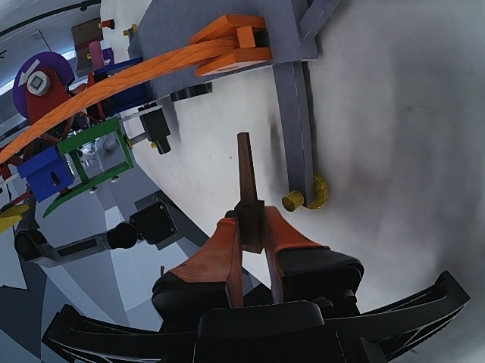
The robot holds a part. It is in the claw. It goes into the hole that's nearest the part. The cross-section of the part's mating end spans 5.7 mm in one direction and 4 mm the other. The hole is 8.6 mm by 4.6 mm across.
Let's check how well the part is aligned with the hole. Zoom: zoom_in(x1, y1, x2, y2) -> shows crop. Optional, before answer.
zoom_in(170, 30, 350, 210)
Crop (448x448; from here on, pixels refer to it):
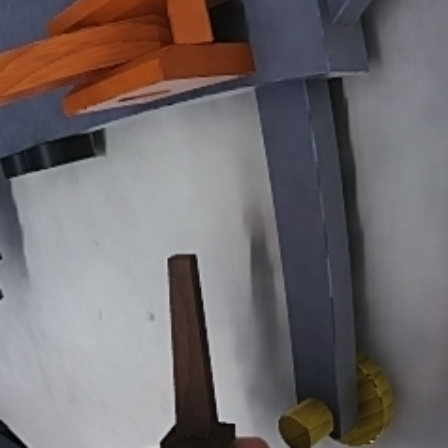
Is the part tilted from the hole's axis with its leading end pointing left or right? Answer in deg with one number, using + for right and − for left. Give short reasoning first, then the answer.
Leading end at (181, 255)
30 mm back along its center line: (194, 392)
If it were straight, that would be at (210, 388)
The difference has a component of 16.1 px left
At about 4.61 px/mm, that's 16.1 / 4.61 = 3.5 mm
Its tail end leans asin(3.5 / 30) = 7° that way, so its leading end points right
=> 7
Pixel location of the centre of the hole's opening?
(142, 95)
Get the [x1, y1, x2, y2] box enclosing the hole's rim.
[117, 89, 166, 101]
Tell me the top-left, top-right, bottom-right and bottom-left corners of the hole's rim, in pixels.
(117, 100), (166, 89), (166, 91), (120, 101)
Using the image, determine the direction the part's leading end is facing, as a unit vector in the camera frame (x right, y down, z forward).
[-0.09, -0.91, -0.41]
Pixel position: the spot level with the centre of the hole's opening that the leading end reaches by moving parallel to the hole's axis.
(146, 95)
